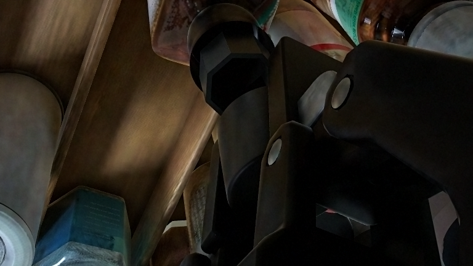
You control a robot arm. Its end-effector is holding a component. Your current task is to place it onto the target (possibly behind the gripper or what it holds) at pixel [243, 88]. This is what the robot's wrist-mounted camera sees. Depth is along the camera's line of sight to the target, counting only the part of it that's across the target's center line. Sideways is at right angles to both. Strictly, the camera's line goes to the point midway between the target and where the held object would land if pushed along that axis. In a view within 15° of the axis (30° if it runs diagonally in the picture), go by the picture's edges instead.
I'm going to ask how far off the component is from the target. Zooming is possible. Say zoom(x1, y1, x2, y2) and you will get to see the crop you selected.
zoom(190, 20, 370, 200)
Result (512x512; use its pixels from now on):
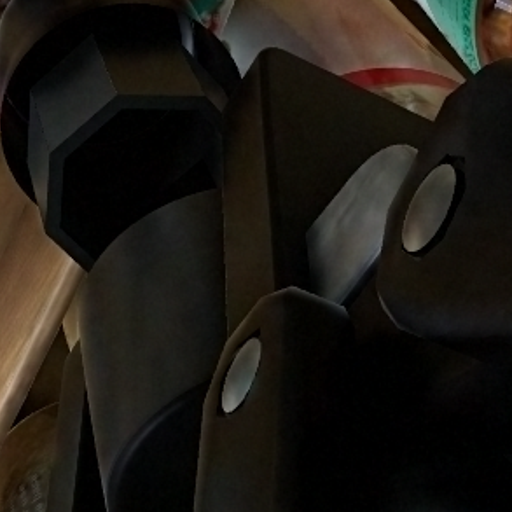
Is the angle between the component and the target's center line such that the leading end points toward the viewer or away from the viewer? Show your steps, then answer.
If it were straight, the component would be seen about 33° from end-on
It's seen about 45° from end-on
Its back end leans 45 - 33 = 12° away from the viewer, so its leading end points toward the viewer
So: Toward
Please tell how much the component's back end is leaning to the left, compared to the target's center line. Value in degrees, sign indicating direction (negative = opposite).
4
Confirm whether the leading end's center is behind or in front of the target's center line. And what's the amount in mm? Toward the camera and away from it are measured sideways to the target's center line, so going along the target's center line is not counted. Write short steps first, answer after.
Leading end at (228, 303), target at (152, 194)
Gap along the axis ≈ 19.6 mm
Pushed straight on, it lands at (183, 200)
Its miss has a component of 17.7 px away from the viewer
Scale that way ≈ 9.2 px/mm
Offset = 17.7 / 9.2 = 1.9 mm
So: 1.9 mm behind
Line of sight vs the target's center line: 28°
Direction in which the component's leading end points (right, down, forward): [-0.16, -0.69, 0.71]
